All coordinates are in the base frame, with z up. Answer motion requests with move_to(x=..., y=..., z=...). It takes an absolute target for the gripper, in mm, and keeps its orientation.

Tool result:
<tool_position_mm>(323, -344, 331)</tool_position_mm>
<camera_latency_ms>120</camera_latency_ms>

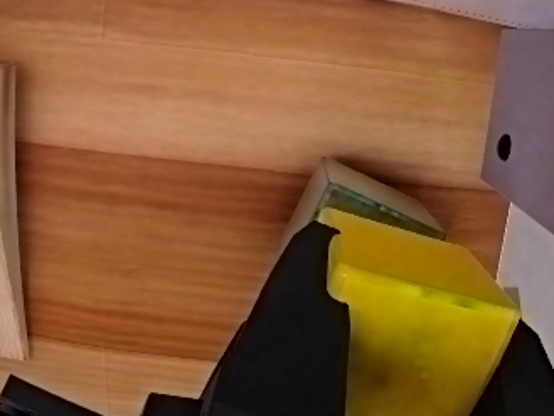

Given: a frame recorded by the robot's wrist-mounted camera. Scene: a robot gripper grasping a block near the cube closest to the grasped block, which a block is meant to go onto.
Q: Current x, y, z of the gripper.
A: (323, -344, 331)
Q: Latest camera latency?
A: 120 ms
